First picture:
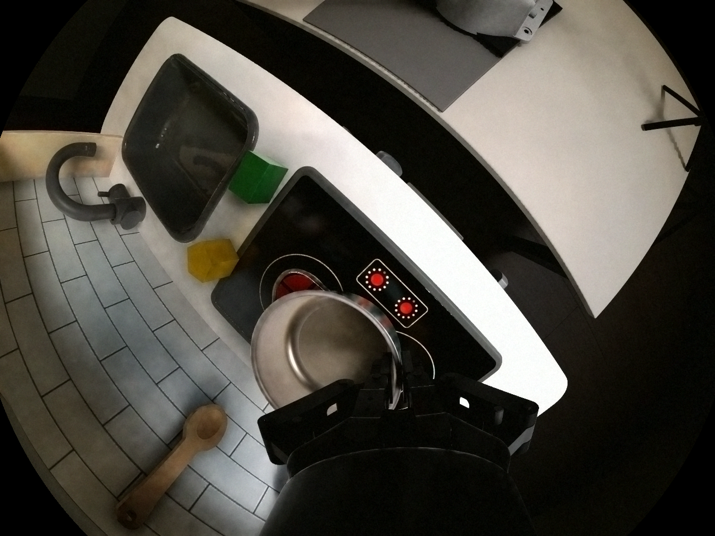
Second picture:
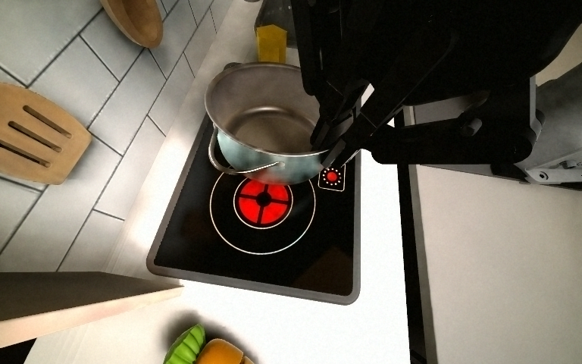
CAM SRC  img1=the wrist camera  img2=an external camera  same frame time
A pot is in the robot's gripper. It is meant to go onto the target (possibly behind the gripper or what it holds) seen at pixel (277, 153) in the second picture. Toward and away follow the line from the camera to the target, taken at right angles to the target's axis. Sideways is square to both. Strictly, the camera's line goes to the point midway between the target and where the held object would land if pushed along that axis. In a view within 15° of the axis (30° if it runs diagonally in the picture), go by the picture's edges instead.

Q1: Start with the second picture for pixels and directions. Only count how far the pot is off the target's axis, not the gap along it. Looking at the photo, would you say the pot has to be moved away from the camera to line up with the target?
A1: Yes
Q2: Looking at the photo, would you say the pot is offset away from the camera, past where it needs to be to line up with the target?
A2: No
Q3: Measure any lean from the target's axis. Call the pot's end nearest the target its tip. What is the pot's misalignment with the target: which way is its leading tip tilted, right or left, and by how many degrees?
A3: Left, 7.2 degrees
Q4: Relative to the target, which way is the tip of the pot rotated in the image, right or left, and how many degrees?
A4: Left, 7.2 degrees
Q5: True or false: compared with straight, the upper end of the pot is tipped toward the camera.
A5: False
